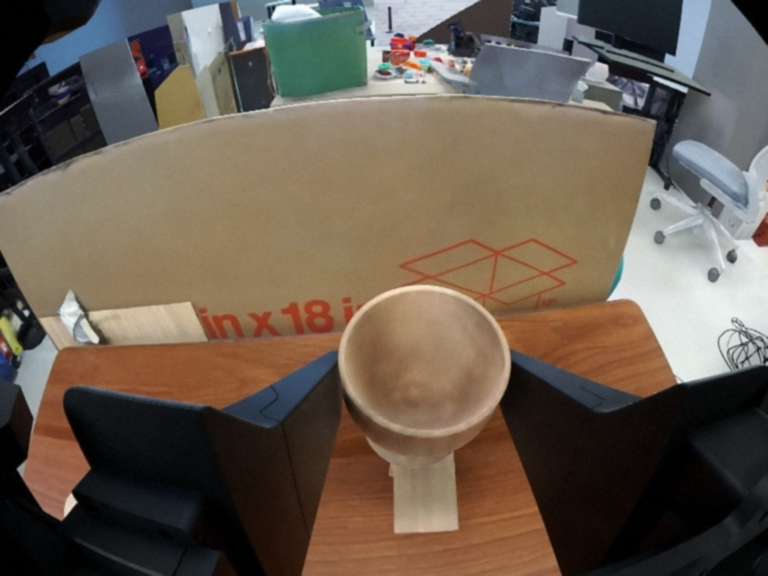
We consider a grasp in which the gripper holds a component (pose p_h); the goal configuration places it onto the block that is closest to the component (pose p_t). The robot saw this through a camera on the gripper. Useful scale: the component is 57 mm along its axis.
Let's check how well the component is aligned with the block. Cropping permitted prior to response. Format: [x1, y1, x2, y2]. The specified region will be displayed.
[300, 246, 630, 576]
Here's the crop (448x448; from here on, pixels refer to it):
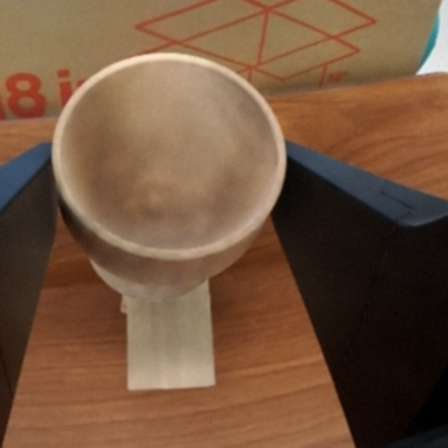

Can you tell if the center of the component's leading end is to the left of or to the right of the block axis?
Left

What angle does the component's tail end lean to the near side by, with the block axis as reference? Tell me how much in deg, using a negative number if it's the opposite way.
1

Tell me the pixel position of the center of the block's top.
(167, 264)

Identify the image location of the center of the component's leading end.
(154, 234)

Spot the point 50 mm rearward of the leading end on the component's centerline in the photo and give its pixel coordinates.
(167, 160)

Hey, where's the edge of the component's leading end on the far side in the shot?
(166, 174)

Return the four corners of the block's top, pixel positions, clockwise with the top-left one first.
(124, 156), (198, 154), (216, 385), (126, 390)

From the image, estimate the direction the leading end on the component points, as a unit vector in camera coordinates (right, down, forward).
[0.02, 0.63, 0.78]

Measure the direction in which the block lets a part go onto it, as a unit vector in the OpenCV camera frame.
[0.03, 0.64, 0.77]

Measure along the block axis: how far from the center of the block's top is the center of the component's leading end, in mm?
32 mm

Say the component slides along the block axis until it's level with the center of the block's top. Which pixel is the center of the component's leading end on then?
(150, 262)

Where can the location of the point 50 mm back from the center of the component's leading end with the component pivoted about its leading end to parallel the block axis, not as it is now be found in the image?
(164, 156)

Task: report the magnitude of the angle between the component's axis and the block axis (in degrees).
1°
